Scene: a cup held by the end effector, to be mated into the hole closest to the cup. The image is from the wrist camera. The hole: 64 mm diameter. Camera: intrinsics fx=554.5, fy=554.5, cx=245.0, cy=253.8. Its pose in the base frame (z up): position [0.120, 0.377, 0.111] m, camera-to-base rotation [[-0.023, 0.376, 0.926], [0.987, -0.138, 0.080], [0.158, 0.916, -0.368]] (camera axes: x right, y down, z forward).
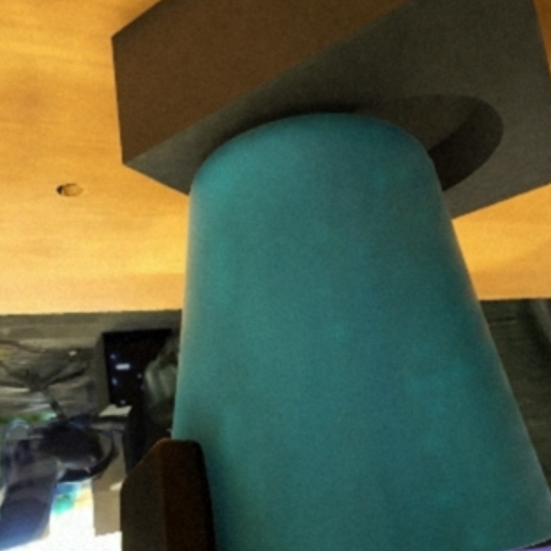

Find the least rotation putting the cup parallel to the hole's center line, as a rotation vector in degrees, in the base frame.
[-5, -3, 0]
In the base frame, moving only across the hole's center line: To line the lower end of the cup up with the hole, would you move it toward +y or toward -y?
+y
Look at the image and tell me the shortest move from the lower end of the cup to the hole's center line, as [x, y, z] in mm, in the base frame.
[10.4, 23.5, 0.0]
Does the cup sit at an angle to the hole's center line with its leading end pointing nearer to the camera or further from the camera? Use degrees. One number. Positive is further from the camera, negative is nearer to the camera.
-1
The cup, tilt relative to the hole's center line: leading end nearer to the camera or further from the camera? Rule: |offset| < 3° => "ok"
ok
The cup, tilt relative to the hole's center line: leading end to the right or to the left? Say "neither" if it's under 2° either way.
right
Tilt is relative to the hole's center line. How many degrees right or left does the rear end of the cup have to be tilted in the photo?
5° right.
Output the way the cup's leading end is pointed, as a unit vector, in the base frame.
[-0.05, 0.08, -1.00]
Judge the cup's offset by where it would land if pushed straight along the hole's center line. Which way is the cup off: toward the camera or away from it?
Toward the camera, 17.1 mm.
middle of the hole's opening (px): (382, 169)
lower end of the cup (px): (305, 168)
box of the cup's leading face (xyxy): [200, 107, 415, 211]
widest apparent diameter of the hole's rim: 244 px
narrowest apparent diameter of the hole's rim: 108 px
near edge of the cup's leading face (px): (282, 113)
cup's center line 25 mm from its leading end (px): (317, 261)
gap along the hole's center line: 0.28 cm
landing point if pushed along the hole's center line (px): (303, 159)
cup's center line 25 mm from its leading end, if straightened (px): (326, 259)
